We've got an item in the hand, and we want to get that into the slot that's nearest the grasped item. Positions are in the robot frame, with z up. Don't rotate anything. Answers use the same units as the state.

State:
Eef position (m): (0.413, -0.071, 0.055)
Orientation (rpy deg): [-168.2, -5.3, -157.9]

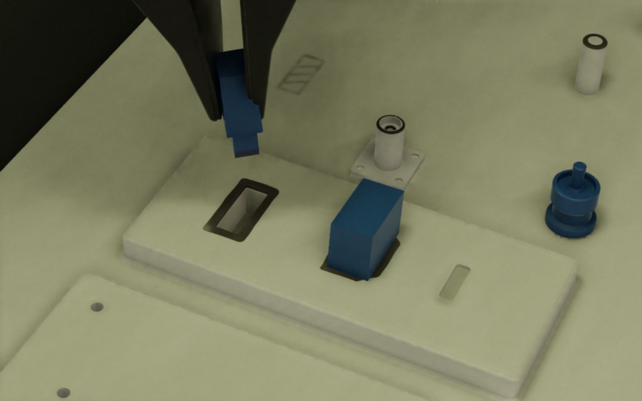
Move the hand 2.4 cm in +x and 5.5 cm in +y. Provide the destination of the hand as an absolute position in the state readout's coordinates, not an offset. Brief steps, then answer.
Now at (0.413, -0.071, 0.055)
Move by (0.024, 0.055, 0.000)
x: 0.413 + 0.024 = 0.437
y: -0.071 + 0.055 = -0.016
z: 0.055 + 0.000 = 0.055
Final answer: (0.437, -0.016, 0.055)

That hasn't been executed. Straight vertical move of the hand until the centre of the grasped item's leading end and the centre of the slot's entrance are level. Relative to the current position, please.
(0.000, 0.000, -0.029)
